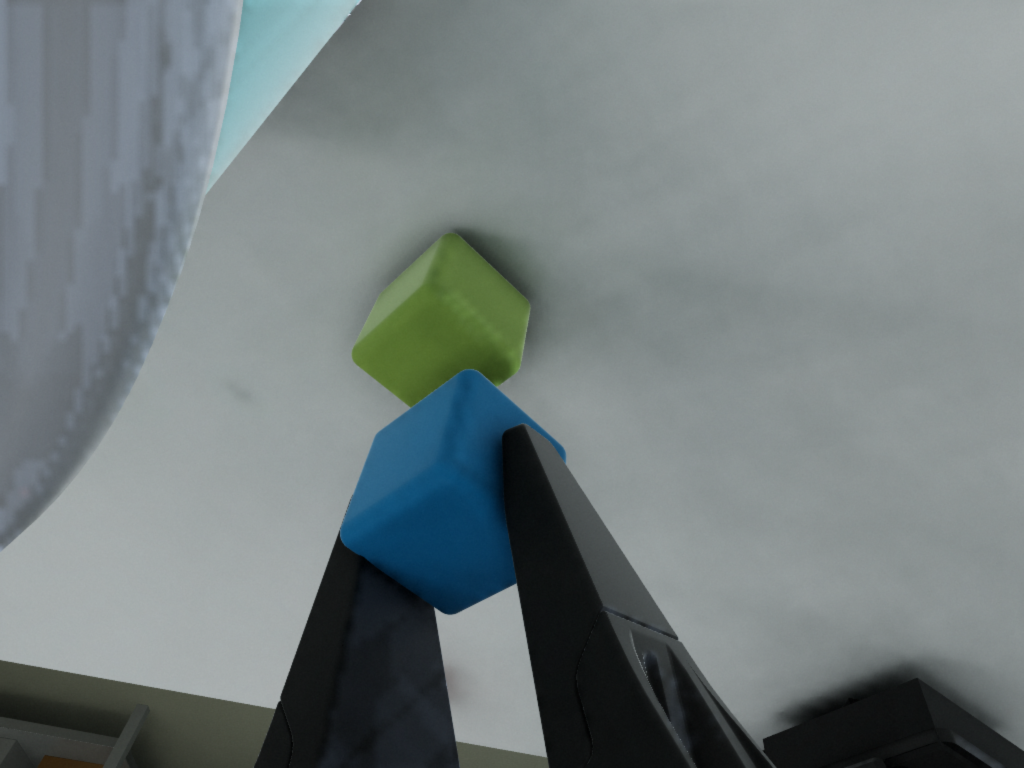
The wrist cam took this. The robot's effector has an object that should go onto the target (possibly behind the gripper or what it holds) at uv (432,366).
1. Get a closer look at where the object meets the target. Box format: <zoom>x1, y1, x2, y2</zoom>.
<zoom>260, 250, 690, 680</zoom>
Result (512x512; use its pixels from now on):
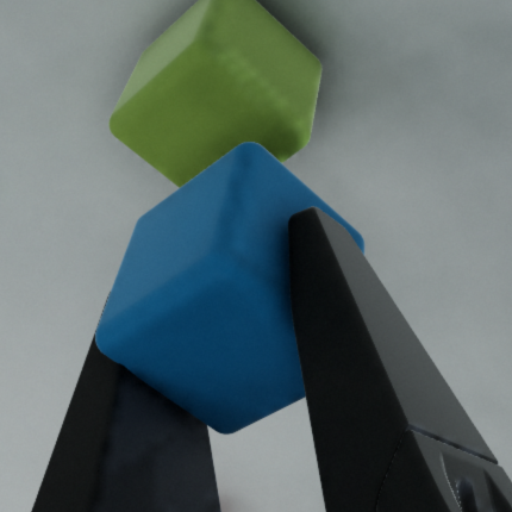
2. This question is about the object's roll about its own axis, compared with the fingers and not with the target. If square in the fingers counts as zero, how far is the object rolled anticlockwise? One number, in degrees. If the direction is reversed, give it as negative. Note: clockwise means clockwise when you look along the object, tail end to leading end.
11.9
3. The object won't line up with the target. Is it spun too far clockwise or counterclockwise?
It's spun 1.6° too far clockwise.
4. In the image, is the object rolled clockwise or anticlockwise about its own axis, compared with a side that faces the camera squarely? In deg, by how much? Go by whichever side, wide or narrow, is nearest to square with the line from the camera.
clockwise, 36.0 deg
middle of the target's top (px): x=205, y=138
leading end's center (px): x=251, y=225
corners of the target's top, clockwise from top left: x=102, y=132, x=199, y=46, x=310, y=145, x=210, y=218
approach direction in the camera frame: [0.11, -0.61, 0.79]
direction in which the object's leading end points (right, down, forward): [0.10, -0.61, 0.79]
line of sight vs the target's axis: 38.3 deg
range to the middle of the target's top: 14.6 cm
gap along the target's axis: 0.0183 m
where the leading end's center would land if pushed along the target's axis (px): x=268, y=153
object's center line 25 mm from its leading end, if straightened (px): x=221, y=354
